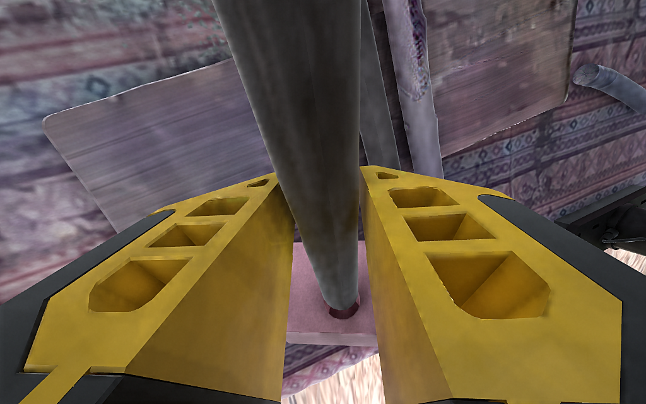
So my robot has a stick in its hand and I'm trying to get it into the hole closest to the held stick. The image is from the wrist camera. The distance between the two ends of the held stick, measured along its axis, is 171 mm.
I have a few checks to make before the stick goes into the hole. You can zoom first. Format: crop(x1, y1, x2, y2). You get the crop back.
crop(280, 190, 450, 360)
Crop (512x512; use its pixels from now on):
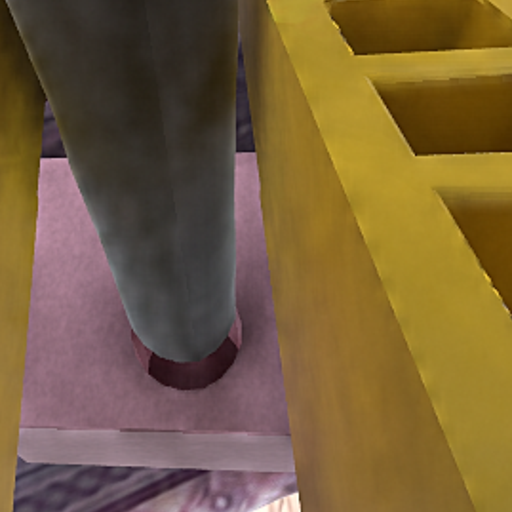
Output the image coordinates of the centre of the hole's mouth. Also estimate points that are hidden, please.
x=185, y=330
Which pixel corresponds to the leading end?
x=181, y=305
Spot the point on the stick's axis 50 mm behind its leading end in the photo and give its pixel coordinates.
x=162, y=196
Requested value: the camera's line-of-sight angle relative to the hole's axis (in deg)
19 deg
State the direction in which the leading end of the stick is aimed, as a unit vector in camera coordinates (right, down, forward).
[0.12, 0.63, 0.77]
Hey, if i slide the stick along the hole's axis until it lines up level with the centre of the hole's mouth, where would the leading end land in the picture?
x=185, y=321
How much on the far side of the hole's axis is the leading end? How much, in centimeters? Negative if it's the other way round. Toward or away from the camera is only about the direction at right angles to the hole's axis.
0.2
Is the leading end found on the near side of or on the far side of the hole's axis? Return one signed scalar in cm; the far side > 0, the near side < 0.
0.2
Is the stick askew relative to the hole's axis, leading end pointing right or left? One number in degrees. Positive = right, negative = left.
-1
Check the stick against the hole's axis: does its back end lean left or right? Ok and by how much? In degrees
right, 1 deg
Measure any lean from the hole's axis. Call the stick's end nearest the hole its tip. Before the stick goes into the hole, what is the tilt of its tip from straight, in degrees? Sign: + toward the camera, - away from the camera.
-3°
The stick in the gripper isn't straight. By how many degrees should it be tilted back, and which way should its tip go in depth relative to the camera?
3°, tip toward the camera
